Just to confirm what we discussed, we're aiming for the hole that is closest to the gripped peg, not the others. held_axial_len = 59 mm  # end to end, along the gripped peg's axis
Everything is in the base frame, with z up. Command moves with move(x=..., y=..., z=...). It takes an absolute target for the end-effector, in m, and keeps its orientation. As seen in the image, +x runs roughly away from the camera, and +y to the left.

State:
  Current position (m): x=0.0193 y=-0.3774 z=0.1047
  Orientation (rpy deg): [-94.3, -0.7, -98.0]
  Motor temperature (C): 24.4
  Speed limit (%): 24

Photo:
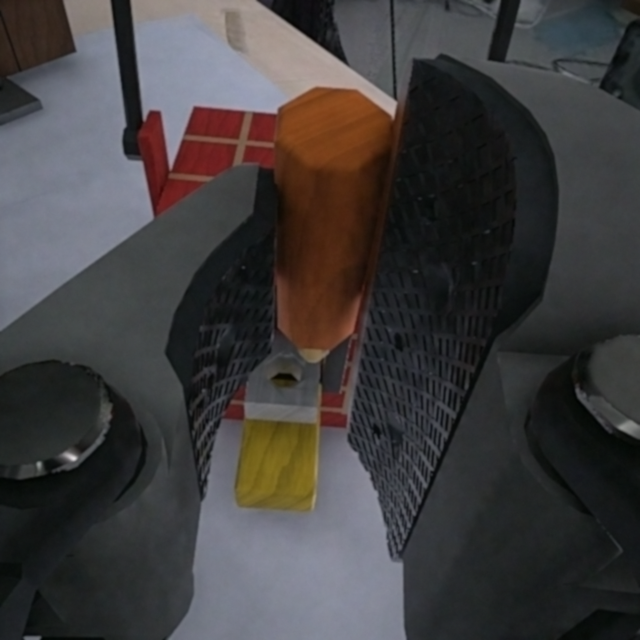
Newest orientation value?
[-94.3, -0.7, -98.0]
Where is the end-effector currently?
x=0.0193 y=-0.3774 z=0.1047
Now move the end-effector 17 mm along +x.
move(x=0.0363, y=-0.3774, z=0.1047)
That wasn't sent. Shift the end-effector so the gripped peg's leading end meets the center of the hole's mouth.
move(x=0.0257, y=-0.3726, z=0.0901)
